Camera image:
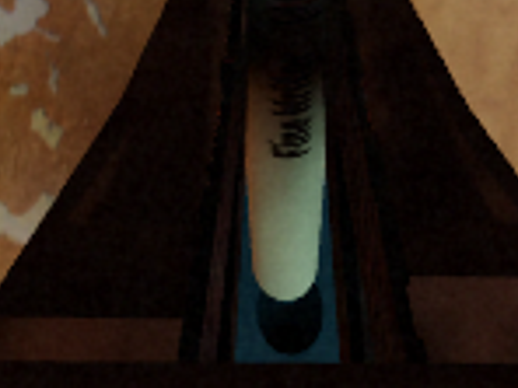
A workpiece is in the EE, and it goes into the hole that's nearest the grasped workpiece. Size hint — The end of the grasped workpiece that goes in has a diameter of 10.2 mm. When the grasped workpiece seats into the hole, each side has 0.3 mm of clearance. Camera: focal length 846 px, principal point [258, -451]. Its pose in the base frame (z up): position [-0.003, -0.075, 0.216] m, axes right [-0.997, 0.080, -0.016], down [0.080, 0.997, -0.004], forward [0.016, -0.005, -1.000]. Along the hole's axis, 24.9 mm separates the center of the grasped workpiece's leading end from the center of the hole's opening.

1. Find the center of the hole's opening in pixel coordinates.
[290, 310]

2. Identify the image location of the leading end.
[284, 264]

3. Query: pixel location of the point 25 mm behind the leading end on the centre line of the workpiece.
[285, 170]

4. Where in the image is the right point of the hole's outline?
[323, 311]

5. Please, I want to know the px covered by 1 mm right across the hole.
6.2

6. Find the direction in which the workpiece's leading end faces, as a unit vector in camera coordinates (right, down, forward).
[0.01, 0.89, 0.46]

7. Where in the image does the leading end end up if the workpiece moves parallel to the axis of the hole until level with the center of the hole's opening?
[284, 325]

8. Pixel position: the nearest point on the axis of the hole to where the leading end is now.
[290, 247]

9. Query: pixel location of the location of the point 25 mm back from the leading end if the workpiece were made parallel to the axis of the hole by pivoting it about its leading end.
[285, 187]

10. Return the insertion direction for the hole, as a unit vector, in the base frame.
[0.06, 0.84, -0.53]

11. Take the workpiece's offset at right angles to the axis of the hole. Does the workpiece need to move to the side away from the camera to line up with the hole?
Yes

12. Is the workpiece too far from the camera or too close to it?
Too close to the camera, by 2.0 mm.

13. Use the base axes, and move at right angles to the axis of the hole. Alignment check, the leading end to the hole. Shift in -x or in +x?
-x

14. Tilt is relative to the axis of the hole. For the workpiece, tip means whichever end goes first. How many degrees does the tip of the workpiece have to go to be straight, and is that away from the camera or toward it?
4.4°, away from the camera

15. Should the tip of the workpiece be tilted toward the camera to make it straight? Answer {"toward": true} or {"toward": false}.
{"toward": false}

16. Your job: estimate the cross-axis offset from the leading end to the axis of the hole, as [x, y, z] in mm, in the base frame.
[-0.9, -1.0, -1.6]
